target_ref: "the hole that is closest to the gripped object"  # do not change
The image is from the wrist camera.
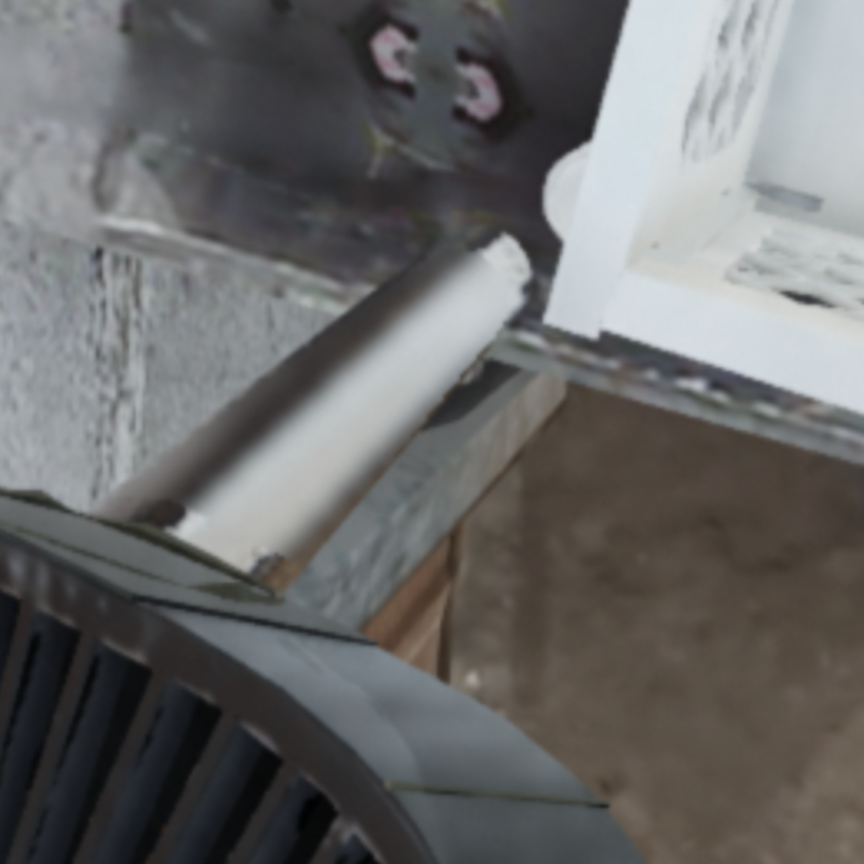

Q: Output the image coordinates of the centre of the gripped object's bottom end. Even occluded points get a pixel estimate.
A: (478, 278)
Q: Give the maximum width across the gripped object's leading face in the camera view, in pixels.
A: 107
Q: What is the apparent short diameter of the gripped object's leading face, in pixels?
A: 103
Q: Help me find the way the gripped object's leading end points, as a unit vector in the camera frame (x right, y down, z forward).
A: [0.21, -0.06, 0.98]
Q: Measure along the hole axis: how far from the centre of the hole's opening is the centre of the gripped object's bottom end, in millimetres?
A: Can't tell exactly when looking along the axis: probably 96 to 140 mm. A side view would help.
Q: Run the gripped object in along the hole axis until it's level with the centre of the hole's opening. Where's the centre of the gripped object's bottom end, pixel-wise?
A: (608, 190)
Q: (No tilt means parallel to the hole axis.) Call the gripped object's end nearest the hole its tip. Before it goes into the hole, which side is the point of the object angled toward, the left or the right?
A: It's angled toward the left.
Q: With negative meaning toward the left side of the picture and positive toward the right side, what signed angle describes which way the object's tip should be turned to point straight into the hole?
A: +5°
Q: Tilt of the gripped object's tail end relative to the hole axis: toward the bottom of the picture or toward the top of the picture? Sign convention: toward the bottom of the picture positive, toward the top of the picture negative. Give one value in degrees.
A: -1
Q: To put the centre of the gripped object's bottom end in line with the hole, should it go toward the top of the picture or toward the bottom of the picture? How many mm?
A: 2 mm down
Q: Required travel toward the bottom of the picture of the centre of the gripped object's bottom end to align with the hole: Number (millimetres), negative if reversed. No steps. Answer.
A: 2
